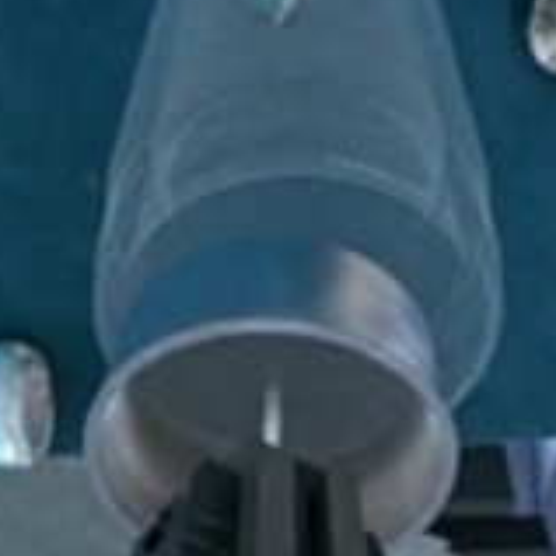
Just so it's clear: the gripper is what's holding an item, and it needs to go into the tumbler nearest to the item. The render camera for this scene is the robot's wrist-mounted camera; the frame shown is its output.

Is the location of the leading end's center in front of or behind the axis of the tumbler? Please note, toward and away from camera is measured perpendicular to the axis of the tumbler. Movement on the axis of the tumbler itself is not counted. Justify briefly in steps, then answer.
Leading end at [274, 366], tumbler at [298, 329]
Gap along the axis ≈ 2.8 mm
Pushed straight in, it lands at [274, 354]
Its miss has a component of 25.2 px away from the viewer
Scale that way ≈ 4.96 px/mm
Offset = 25.2 / 4.96 = 5.1 mm
So: Behind
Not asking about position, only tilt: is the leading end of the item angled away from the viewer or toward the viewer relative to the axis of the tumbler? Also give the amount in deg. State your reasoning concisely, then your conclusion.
If it were straight, the item would be seen about 43° from end-on
It's seen about 40° from end-on
Its rear end leans 43 - 40 = 3° toward the viewer, so its leading end points away from the viewer
So: Away, 3°
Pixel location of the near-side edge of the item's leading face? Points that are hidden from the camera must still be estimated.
[274, 234]
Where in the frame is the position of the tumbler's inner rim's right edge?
[479, 329]
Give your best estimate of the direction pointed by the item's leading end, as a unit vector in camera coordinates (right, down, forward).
[0.00, -0.42, 0.91]
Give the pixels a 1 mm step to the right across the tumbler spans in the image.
6.7
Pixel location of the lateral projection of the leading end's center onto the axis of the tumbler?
[298, 341]
